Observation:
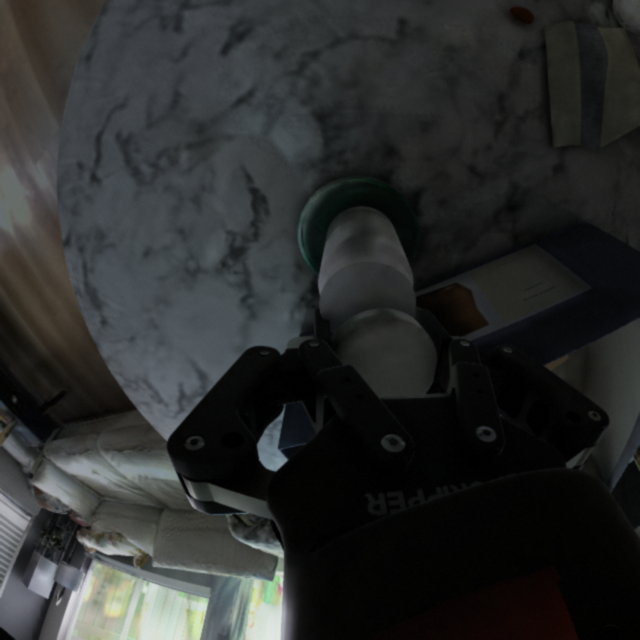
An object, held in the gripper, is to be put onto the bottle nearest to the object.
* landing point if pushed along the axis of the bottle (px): (377, 347)
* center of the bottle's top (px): (367, 306)
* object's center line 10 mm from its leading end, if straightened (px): (380, 372)
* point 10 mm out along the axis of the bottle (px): (368, 319)

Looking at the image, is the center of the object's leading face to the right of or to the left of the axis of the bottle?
right

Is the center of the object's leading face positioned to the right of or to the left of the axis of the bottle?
right

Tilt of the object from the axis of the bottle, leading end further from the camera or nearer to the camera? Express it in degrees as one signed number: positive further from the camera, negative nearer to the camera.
12

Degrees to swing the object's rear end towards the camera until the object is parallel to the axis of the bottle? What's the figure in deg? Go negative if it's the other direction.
-12
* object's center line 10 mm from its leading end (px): (383, 368)
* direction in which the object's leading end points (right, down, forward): [-0.03, -0.35, 0.93]
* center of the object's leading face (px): (378, 358)

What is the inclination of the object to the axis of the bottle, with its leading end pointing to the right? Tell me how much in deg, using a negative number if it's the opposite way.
-8

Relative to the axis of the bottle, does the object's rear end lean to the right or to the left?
right
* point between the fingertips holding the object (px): (371, 324)

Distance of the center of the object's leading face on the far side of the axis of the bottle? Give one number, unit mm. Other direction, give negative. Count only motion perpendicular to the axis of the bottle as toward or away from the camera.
23.8
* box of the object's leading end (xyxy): [326, 308, 428, 401]
